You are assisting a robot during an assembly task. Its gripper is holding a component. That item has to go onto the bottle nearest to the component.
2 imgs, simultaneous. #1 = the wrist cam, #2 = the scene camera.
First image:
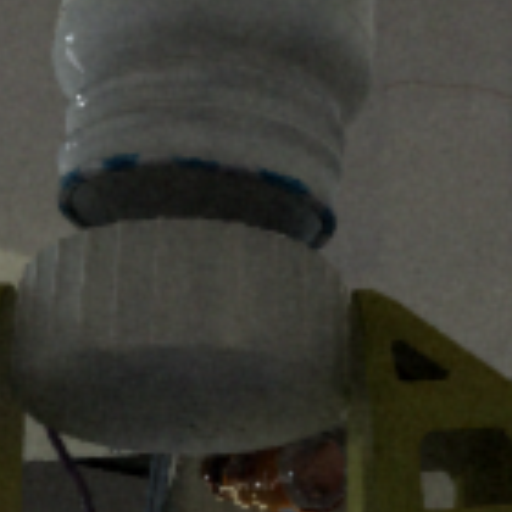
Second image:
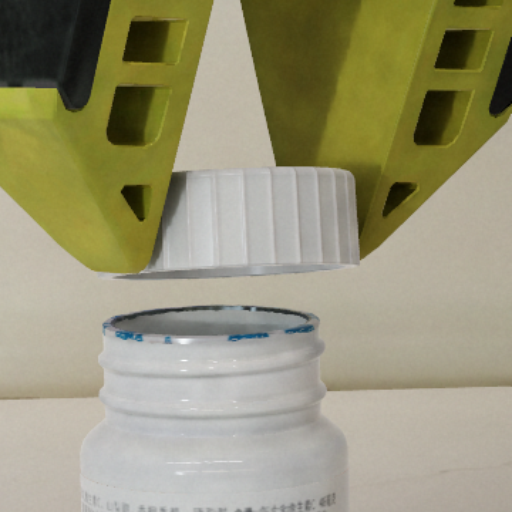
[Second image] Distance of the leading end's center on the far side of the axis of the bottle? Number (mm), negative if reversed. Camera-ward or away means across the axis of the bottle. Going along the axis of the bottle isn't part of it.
-5.1

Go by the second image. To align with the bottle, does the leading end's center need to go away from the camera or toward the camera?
Away

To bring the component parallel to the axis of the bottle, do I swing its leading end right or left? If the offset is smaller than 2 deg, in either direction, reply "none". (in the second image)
none

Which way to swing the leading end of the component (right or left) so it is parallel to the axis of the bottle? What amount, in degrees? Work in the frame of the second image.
Left, 1 deg

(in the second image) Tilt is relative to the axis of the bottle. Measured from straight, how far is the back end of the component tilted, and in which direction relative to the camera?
10°, away from the camera

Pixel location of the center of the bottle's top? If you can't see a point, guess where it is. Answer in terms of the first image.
x=195, y=222

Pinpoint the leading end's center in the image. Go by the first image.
x=182, y=298

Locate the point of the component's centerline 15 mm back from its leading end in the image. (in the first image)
x=178, y=408

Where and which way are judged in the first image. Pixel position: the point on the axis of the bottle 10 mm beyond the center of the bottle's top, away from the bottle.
x=186, y=297

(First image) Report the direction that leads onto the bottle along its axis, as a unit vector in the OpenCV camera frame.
[0.14, -0.85, 0.51]

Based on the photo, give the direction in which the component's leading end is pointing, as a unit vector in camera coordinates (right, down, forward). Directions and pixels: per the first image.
[0.06, -0.76, 0.64]

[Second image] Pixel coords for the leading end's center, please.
x=228, y=272

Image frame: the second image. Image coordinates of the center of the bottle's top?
x=210, y=319

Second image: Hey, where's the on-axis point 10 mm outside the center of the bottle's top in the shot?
x=209, y=258

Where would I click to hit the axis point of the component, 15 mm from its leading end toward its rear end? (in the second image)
x=224, y=179

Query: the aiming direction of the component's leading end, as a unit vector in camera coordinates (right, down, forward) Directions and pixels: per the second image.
[0.05, 1.00, -0.06]

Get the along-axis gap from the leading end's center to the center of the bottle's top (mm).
8.4 mm

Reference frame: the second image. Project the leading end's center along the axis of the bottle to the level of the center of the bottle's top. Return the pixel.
x=229, y=324

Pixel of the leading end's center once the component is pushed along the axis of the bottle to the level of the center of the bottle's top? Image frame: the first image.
x=190, y=238

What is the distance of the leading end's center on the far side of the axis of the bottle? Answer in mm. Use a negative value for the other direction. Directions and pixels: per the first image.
5.9
